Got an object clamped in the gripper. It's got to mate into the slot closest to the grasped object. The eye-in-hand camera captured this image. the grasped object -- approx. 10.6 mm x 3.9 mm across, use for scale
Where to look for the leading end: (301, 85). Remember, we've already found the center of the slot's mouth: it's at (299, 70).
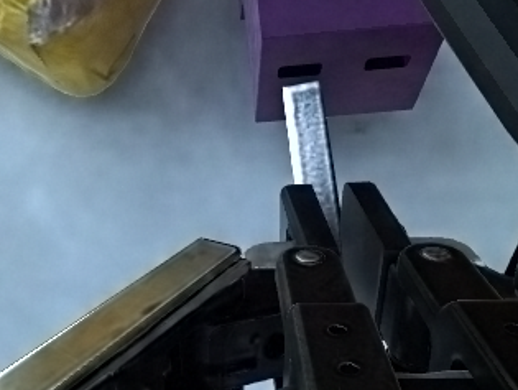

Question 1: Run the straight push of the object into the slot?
No. Roll the object 10.7° clockwise, as seen from its tail end. Then guide it straight in.

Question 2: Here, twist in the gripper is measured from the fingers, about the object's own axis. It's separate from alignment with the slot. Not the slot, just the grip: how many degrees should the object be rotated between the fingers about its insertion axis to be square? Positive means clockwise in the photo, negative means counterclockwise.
12.5°

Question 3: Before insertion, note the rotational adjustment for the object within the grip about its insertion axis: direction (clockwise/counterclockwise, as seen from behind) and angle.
Clockwise, 12.5°

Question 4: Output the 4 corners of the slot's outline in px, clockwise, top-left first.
(278, 66), (322, 62), (320, 74), (277, 78)

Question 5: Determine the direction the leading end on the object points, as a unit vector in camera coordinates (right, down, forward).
[-0.02, -0.92, 0.38]

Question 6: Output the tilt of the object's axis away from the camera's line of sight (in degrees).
54.3°

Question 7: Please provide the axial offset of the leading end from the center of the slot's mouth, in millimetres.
5.1 mm

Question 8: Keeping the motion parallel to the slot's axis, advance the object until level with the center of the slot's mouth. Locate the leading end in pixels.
(299, 70)
